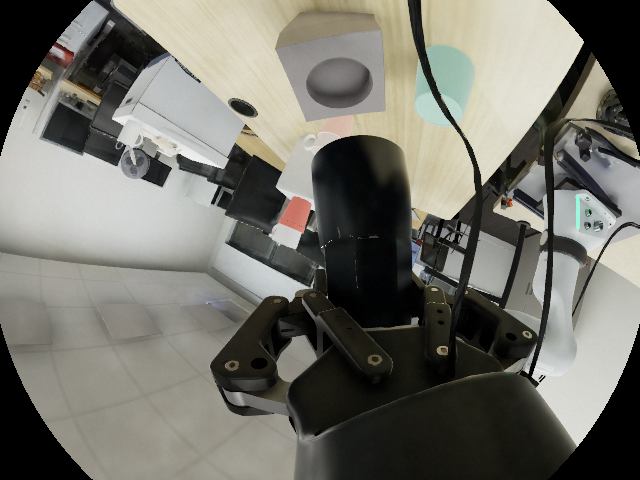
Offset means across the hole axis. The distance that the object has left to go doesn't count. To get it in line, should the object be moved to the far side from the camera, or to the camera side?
To the far side from the camera, 11.1 mm.
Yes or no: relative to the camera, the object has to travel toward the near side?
No
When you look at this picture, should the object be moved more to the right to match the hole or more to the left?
left
